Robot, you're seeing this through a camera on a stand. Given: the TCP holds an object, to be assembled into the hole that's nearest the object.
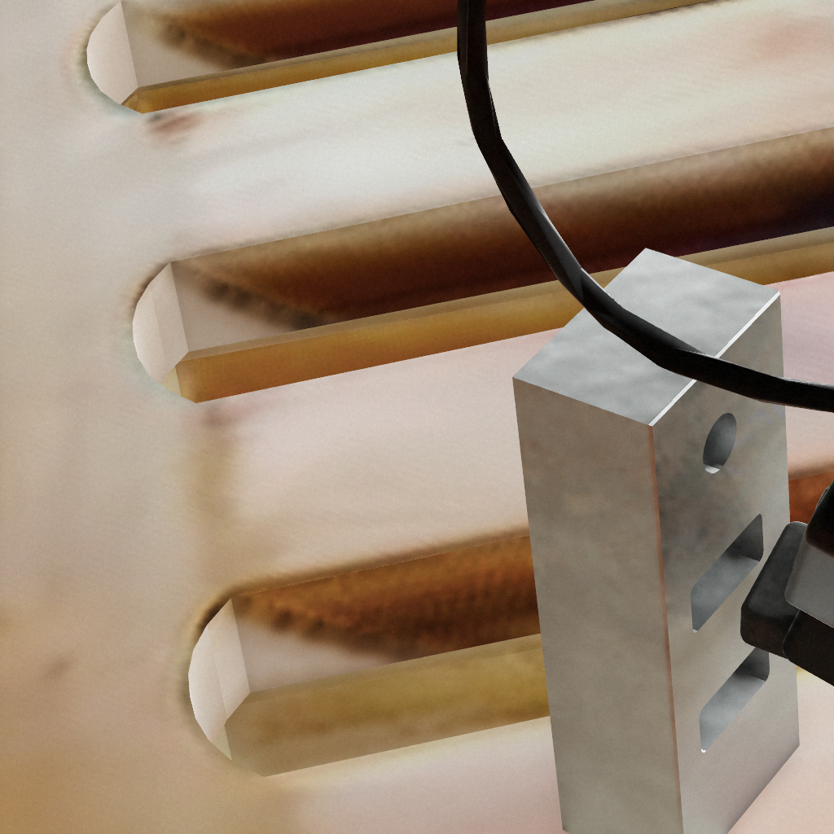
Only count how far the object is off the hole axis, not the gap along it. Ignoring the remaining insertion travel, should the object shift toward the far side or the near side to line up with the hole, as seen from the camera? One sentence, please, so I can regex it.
It should shift toward the near side.
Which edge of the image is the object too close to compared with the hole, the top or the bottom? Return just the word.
top
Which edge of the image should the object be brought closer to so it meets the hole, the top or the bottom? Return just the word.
bottom
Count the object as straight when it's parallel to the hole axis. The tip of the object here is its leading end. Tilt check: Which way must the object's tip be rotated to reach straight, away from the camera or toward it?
The tip must be rotated 11° away from the camera.
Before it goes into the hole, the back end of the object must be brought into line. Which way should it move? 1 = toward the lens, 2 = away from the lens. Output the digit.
1
